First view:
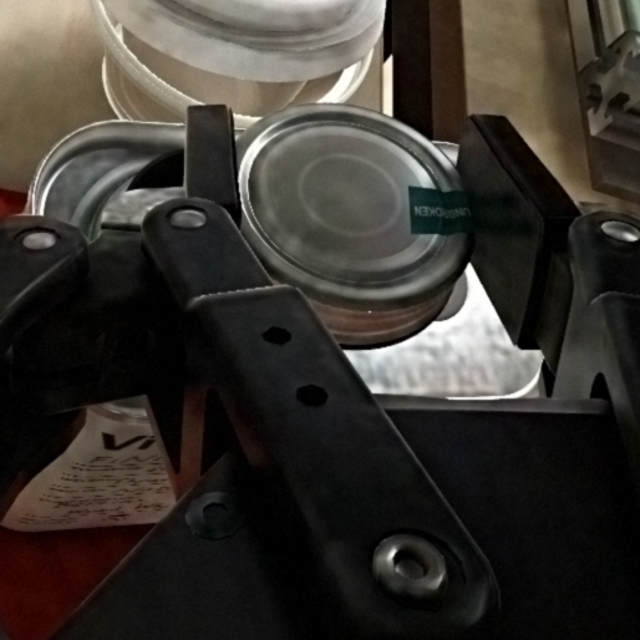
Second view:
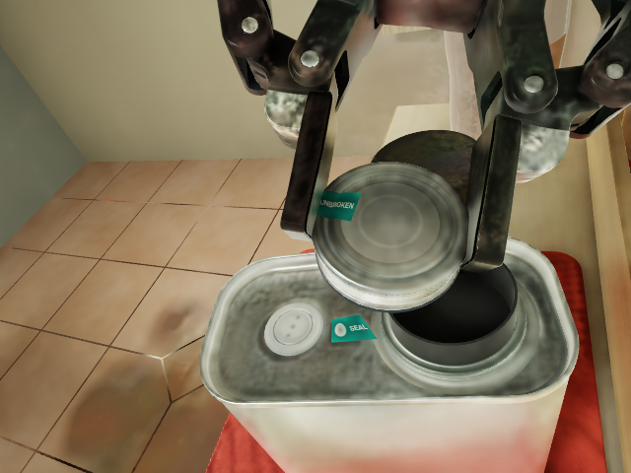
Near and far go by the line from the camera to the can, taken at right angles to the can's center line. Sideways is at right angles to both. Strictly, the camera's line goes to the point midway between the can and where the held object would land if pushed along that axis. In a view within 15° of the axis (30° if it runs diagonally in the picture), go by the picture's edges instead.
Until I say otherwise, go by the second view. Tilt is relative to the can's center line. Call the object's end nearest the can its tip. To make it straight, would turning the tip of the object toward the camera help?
Yes
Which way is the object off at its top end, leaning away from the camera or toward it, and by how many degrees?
Toward the camera, 13°
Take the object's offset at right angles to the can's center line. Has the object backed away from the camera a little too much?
Yes
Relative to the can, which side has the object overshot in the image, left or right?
Left
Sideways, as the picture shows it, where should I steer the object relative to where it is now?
Further right
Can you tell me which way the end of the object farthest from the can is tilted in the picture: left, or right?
Right
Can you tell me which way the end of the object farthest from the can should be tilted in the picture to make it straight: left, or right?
Left
